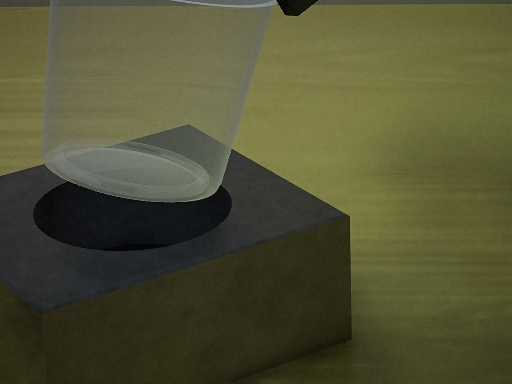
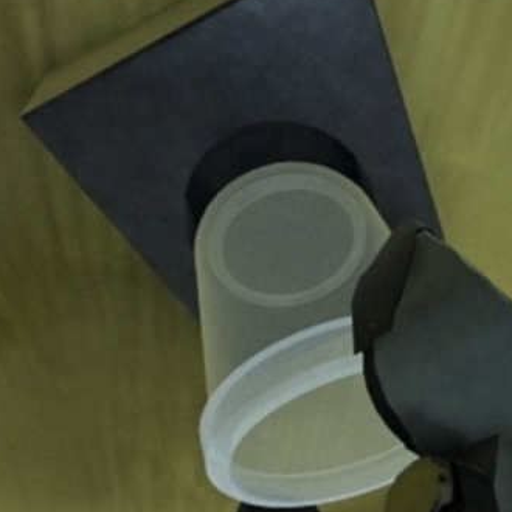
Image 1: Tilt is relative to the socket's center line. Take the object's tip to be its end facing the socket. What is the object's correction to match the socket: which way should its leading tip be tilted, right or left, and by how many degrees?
Right, 13 degrees
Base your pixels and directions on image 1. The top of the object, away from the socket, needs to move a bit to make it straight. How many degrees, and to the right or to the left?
13° to the left
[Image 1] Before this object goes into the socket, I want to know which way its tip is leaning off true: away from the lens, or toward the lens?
Toward the lens
